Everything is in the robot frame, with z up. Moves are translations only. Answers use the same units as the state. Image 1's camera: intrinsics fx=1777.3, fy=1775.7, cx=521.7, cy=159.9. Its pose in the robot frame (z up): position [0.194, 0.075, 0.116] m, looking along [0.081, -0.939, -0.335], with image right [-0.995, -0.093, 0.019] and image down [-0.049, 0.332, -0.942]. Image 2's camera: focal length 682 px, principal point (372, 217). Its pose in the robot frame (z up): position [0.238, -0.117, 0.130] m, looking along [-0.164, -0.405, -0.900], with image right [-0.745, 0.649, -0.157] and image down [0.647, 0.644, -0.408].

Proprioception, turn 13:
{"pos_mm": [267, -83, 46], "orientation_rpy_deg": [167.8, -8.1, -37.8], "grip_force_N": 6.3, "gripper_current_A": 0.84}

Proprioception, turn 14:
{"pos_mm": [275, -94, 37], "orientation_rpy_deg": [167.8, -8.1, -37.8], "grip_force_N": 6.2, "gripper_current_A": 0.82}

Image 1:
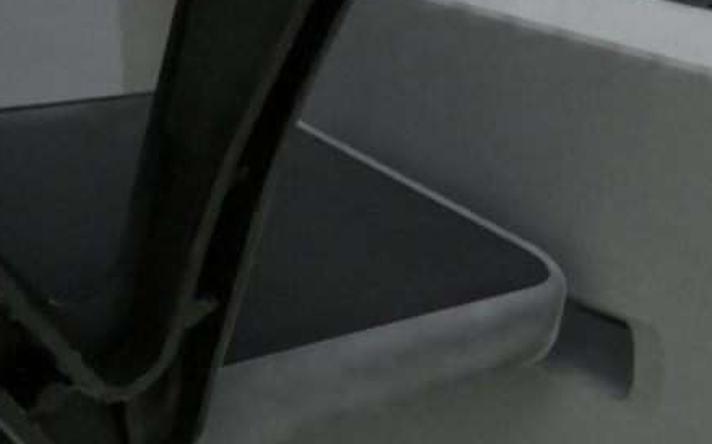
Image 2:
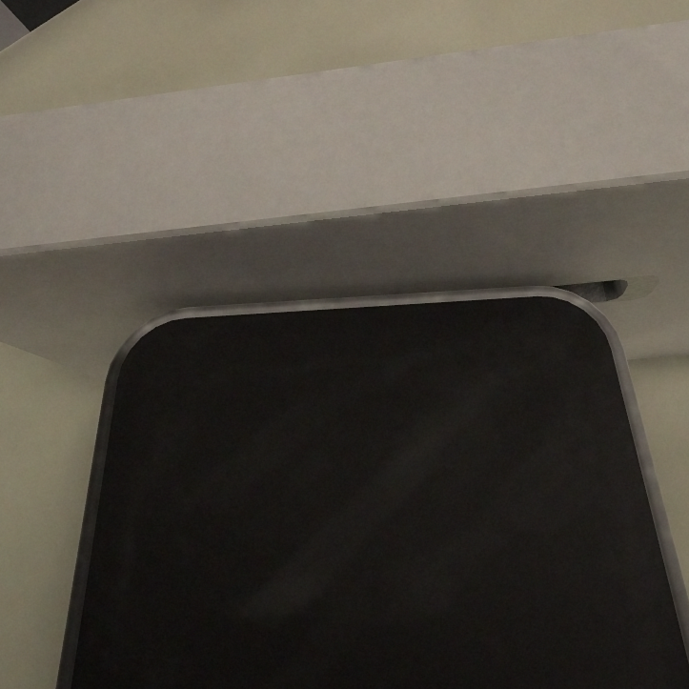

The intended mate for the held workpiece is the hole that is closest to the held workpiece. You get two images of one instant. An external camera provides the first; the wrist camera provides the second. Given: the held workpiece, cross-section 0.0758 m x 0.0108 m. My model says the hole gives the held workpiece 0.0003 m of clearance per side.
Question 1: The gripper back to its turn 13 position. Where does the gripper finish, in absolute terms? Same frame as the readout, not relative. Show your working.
Now at [275, -94, 37]
Move by [-8, 11, 9]
x: 275 - 8 = 267
y: -94 + 11 = -83
z: 37 + 9 = 46
Final answer: [267, -83, 46]

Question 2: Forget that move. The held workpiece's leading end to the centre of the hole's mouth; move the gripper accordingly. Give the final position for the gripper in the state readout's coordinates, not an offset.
[271, -93, 27]
